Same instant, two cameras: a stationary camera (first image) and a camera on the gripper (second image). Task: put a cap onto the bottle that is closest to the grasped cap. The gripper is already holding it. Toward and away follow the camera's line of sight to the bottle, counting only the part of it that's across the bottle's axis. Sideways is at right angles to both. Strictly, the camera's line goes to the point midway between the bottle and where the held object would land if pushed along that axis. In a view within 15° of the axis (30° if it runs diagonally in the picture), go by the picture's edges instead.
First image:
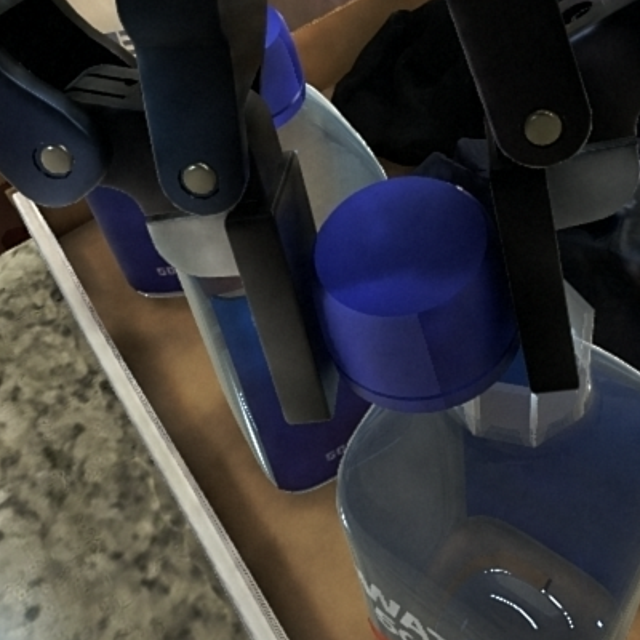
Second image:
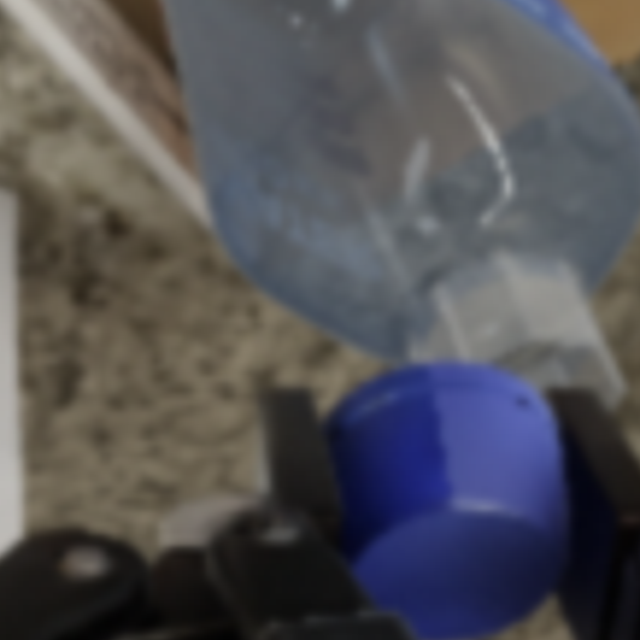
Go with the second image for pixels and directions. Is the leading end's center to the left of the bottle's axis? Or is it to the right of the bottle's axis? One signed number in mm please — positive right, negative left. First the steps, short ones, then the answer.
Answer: Leading end at [433, 448], bottle at [533, 405]
Gap along the axis ≈ 4.5 mm
Pushed straight on, it lands at [425, 424]
Its miss has a component of 107.6 px left
Scale that way ≈ 7.64 px/mm
Offset = 107.6 / 7.64 = 14.1 mm
So: -14.1

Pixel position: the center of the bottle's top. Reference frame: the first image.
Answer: [514, 324]

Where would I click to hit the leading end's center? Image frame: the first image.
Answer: [424, 324]

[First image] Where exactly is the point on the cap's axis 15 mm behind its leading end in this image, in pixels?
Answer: [407, 269]

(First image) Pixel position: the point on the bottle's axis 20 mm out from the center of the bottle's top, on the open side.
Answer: [514, 248]

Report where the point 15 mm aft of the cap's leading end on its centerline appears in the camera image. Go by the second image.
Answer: [448, 538]

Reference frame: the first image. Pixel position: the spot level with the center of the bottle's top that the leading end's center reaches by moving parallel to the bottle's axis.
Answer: [426, 339]
